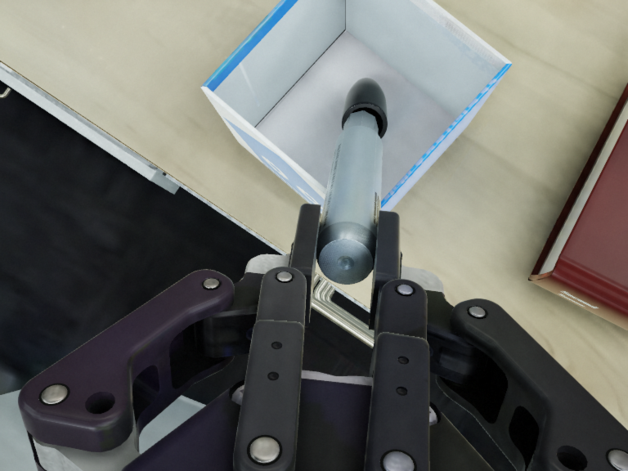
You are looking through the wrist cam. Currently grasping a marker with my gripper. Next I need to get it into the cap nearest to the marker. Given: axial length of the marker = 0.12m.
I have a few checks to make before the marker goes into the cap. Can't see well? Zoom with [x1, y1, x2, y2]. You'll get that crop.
[310, 90, 410, 190]
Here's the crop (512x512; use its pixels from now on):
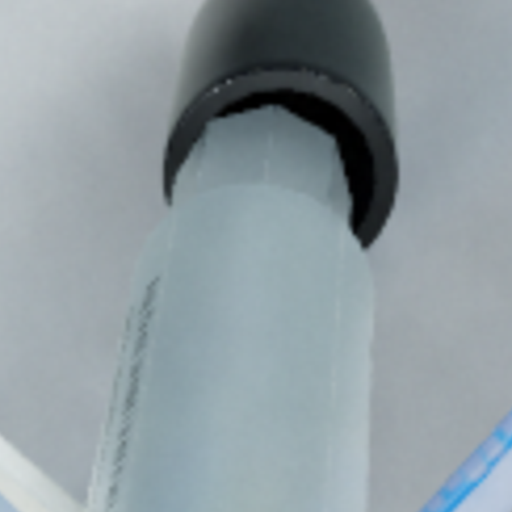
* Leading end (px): (263, 188)
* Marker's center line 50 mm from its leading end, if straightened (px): (247, 429)
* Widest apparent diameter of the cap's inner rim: 191 px
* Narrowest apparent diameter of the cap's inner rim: 178 px
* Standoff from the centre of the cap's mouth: 2.5 mm
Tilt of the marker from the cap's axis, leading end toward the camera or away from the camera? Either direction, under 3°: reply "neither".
neither
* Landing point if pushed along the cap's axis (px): (264, 178)
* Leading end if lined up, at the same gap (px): (279, 190)
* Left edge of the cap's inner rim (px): (184, 175)
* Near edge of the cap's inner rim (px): (285, 88)
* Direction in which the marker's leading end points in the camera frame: [0.11, -0.52, 0.85]
